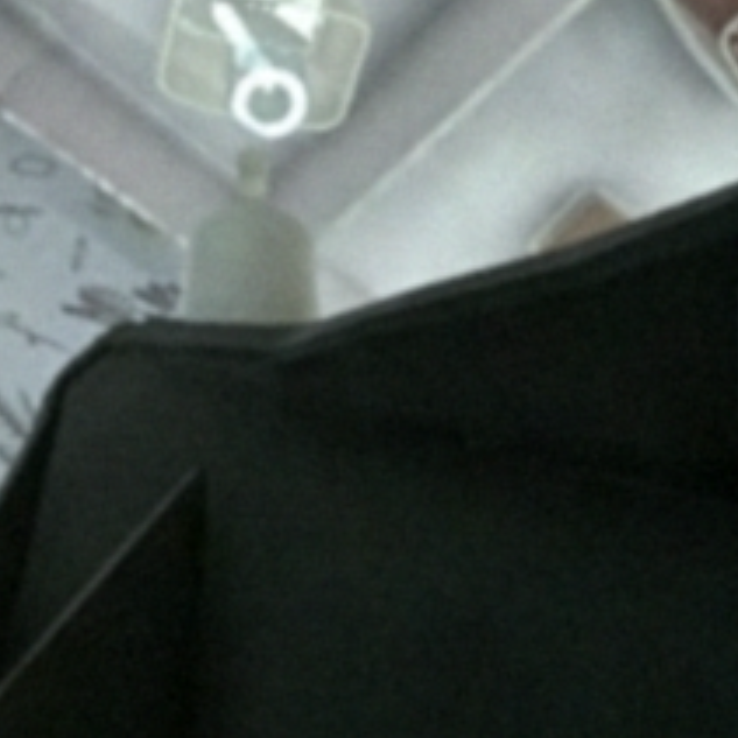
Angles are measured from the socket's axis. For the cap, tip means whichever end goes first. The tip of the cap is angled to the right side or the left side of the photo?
It is angled to the right side.
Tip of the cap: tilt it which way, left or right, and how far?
3.3° to the left
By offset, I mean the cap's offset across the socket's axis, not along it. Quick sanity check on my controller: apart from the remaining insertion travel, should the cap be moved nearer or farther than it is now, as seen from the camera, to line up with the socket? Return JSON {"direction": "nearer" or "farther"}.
{"direction": "nearer"}
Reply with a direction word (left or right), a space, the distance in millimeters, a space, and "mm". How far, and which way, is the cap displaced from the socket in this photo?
left 3 mm
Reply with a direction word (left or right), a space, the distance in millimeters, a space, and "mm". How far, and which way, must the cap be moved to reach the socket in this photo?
right 3 mm
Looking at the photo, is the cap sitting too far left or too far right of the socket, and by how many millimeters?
Too far left, 3 mm
